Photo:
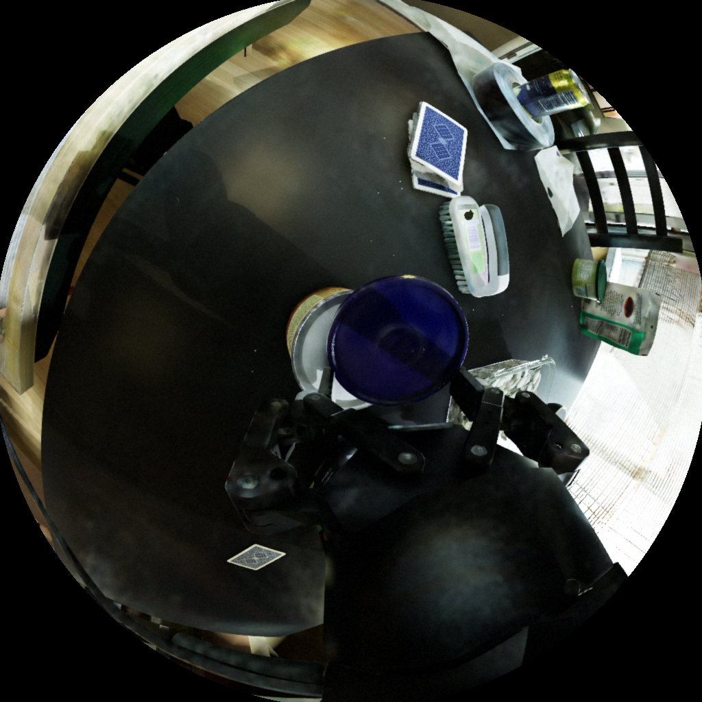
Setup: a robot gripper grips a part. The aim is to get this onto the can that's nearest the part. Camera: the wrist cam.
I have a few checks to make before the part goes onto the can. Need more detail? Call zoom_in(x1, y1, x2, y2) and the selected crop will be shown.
zoom_in(200, 190, 490, 480)
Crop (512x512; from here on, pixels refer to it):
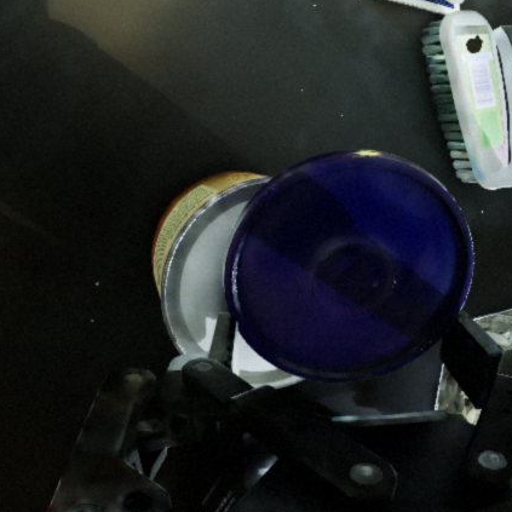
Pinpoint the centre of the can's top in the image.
[275, 292]
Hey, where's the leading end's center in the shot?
[351, 275]
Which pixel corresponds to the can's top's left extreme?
[160, 304]
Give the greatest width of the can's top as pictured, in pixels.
225 px
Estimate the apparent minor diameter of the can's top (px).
201 px
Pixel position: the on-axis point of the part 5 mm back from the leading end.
[353, 282]
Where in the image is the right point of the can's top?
[373, 281]
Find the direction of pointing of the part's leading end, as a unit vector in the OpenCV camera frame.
[-0.01, -0.48, 0.88]
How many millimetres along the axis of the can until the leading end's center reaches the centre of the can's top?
19 mm
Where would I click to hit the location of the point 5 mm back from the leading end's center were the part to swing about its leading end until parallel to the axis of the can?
[358, 279]
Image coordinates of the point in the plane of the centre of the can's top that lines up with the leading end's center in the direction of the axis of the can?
[326, 262]
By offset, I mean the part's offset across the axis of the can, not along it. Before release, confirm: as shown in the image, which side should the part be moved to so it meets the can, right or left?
Left
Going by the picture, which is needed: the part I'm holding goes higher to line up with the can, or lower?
lower
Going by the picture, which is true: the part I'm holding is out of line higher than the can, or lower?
higher
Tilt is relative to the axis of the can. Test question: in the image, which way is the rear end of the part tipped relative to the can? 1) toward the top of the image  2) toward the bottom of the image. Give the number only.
2
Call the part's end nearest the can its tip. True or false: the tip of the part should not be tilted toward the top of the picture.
True
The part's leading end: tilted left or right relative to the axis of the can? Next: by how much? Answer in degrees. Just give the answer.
right, 18 degrees
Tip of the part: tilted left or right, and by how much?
Right by 18°
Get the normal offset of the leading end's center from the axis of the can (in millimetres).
23 mm
